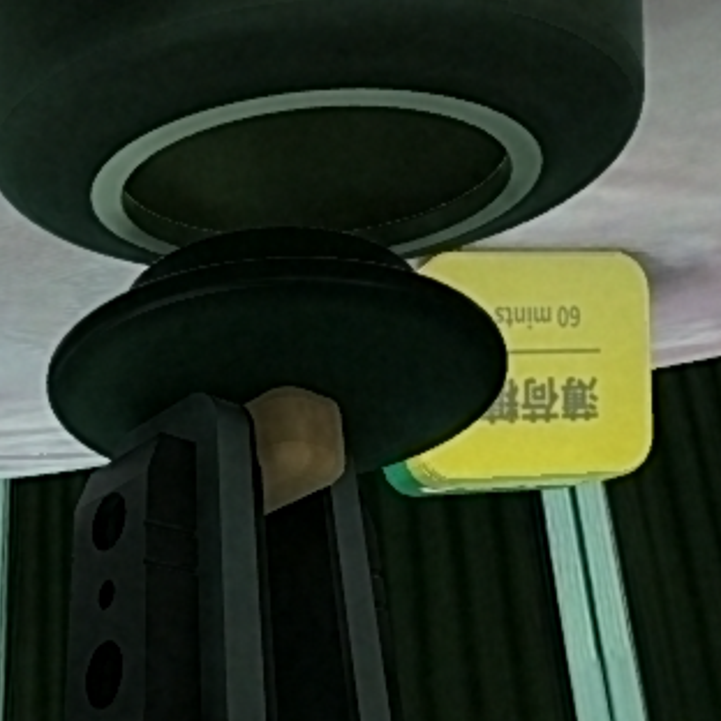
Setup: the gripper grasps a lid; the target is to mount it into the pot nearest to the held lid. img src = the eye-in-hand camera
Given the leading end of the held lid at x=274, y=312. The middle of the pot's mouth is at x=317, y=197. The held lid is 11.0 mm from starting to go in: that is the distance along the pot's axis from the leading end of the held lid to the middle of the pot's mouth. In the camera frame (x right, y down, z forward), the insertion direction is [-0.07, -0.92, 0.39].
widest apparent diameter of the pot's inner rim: 392 px
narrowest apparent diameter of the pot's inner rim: 151 px
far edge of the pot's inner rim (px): x=318, y=259
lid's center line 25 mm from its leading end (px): x=285, y=485
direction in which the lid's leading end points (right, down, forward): [-0.06, -0.79, 0.61]
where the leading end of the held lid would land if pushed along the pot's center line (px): x=269, y=238
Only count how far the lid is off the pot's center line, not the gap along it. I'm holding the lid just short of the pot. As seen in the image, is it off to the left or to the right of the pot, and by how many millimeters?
To the left, 7.0 mm
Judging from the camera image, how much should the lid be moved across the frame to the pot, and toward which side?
7.0 mm toward the right
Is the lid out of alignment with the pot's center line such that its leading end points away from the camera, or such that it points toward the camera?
away
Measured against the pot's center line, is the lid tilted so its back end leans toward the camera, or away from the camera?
toward
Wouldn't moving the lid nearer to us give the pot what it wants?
Yes
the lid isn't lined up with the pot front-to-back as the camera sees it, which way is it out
back, away from the camera
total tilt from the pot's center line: 15°
